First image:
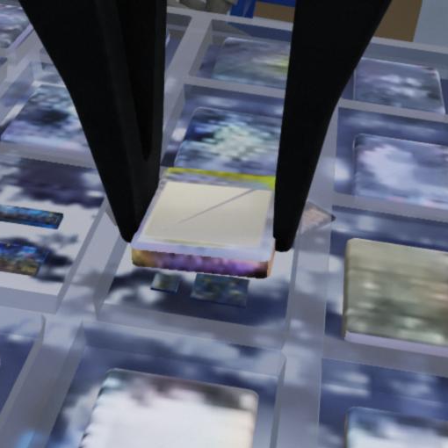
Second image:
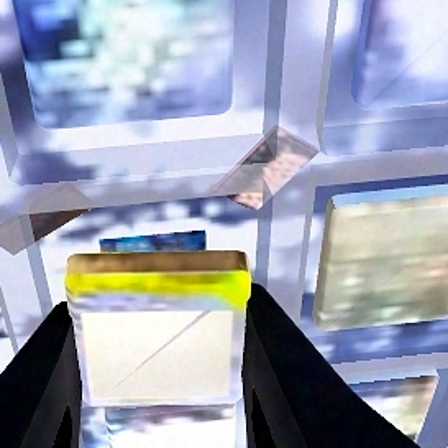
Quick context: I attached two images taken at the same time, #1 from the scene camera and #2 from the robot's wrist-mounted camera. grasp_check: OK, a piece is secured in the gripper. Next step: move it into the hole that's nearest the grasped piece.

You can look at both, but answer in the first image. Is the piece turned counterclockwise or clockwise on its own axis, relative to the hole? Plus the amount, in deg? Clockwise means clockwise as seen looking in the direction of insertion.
1° clockwise
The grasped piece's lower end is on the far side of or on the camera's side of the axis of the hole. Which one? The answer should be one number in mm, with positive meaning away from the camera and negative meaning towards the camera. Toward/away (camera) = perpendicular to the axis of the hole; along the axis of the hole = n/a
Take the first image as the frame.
1
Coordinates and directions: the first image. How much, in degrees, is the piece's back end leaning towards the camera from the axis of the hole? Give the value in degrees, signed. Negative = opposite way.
-2
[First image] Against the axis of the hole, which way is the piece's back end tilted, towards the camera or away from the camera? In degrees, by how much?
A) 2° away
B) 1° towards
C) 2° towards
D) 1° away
A
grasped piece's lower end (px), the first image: (213, 231)
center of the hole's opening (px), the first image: (208, 245)
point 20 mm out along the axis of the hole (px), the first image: (217, 156)
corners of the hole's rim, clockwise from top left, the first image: (143, 176), (305, 200), (289, 332), (89, 300)
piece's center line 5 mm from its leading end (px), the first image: (213, 209)
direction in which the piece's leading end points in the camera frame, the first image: [-0.02, 0.78, 0.62]
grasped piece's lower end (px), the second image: (160, 318)
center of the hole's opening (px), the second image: (155, 303)
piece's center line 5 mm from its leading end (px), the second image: (160, 346)
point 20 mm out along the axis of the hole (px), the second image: (166, 427)
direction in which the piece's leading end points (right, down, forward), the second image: [0.00, -0.56, 0.83]
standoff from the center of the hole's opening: 3 mm
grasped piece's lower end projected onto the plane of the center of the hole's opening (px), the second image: (158, 300)
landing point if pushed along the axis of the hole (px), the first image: (211, 244)
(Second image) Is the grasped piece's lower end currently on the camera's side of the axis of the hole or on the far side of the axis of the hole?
camera's side
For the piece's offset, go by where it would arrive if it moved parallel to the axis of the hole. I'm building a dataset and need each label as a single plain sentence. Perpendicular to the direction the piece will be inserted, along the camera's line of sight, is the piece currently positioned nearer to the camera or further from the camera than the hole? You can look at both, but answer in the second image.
It is positioned nearer to the camera.
